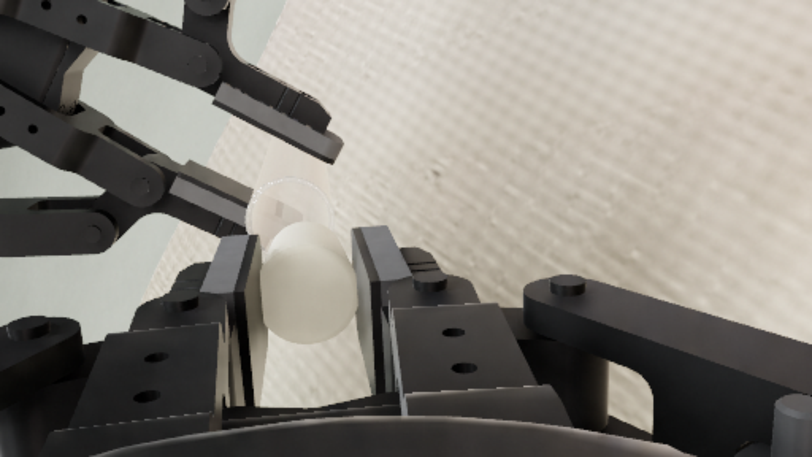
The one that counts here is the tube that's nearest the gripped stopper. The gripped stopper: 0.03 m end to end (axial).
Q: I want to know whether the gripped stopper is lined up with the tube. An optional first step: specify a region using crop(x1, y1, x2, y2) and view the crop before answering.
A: crop(170, 140, 400, 370)
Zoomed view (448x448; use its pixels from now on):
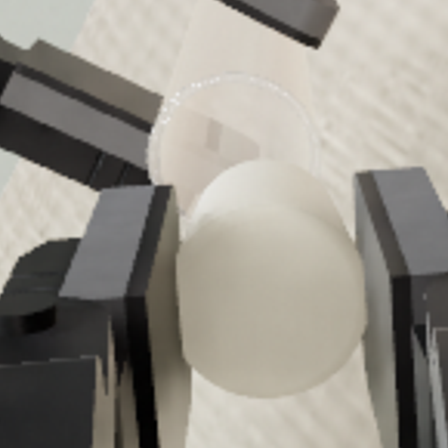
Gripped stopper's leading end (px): [266, 228]
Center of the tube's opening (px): [235, 158]
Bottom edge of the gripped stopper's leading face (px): [268, 298]
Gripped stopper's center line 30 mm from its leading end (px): [268, 305]
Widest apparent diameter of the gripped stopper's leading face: 147 px
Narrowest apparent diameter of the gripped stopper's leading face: 141 px
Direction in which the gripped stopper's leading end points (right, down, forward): [-0.12, -0.21, 0.97]
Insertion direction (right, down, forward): [-0.11, -0.23, 0.97]

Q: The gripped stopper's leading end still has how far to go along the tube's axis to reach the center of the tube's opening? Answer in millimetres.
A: Hard to tell from nearly end-on: roughly 0 to 18 mm. A look from the side would help.
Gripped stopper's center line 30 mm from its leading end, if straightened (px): [265, 312]
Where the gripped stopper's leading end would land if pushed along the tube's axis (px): [266, 203]

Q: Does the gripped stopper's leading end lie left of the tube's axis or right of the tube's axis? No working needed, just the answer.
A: Right

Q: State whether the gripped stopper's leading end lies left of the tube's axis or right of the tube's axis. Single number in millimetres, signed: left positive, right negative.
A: -3.5

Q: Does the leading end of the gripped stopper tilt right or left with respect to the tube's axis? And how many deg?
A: Left, 1°

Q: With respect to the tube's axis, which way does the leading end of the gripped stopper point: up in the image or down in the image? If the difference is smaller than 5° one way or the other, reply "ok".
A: ok

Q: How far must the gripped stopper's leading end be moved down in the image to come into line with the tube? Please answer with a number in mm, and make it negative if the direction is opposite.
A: -5.6

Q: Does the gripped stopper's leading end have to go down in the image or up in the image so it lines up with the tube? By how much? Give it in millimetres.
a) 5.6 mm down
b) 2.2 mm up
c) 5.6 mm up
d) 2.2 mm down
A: c
